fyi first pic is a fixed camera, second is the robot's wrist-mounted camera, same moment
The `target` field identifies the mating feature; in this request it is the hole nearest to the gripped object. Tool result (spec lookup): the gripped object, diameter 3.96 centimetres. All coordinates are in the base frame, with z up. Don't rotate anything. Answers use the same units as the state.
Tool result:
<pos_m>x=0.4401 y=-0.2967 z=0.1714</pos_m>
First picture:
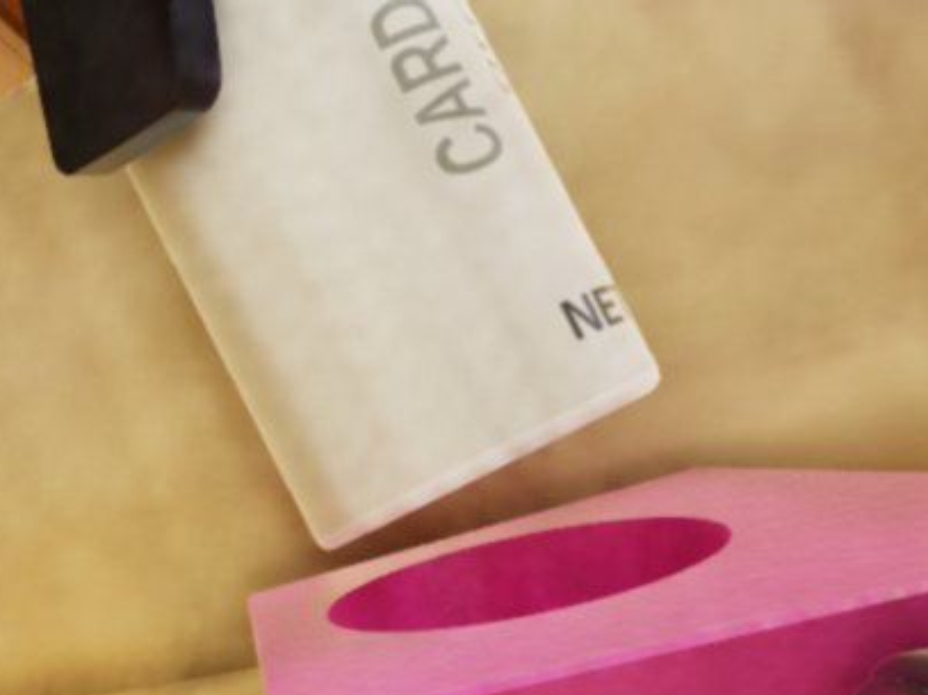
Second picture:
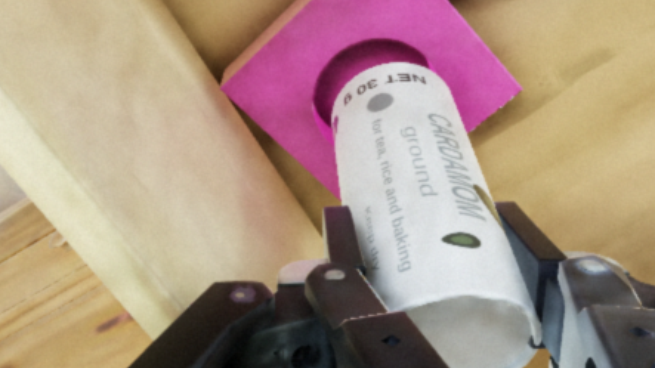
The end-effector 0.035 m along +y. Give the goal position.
x=0.4401 y=-0.2617 z=0.1714
